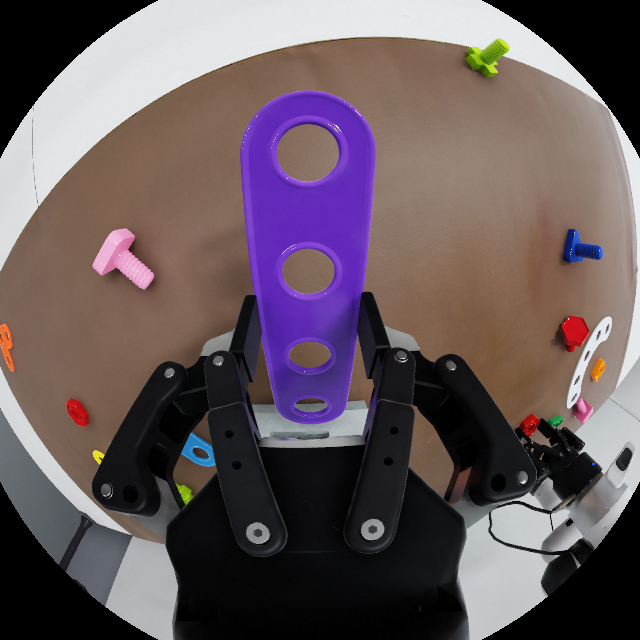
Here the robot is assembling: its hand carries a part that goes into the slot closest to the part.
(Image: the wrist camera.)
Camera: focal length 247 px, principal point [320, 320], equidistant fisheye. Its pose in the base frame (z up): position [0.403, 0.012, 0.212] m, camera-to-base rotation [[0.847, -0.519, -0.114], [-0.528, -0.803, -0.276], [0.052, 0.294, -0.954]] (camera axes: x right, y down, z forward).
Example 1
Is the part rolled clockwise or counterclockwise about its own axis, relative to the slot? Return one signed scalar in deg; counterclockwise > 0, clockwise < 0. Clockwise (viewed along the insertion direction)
-1

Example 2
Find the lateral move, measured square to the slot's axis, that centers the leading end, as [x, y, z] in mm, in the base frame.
[-10.6, 3.1, 5.9]

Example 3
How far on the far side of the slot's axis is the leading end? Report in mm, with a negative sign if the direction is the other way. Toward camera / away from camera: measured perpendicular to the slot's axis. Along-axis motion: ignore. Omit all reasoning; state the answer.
5.5

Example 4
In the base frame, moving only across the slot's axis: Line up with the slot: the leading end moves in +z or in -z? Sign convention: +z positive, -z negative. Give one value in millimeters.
5.9

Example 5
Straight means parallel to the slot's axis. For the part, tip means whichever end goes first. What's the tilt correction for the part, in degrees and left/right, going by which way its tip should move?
2° right

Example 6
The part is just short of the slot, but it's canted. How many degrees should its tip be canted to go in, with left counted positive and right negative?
-2°

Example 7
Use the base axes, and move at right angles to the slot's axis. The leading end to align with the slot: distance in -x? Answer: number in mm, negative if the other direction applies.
10.6

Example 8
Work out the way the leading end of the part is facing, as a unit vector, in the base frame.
[-0.50, -0.80, -0.34]

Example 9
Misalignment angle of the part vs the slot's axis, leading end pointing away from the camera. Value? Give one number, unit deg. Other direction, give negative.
-4

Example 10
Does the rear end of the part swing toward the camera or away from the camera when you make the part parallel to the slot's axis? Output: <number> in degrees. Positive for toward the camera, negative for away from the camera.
4
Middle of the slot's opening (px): [299, 435]
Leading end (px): [311, 422]
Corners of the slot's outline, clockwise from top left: [269, 431], [329, 430], [329, 438], [269, 439]
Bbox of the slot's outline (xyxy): [269, 430, 329, 439]
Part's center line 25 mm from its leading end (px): [311, 406]
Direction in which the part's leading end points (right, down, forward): [-0.02, 0.80, 0.60]
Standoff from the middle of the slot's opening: 11.3 mm
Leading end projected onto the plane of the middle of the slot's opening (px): [311, 428]
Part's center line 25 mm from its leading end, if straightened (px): [310, 408]
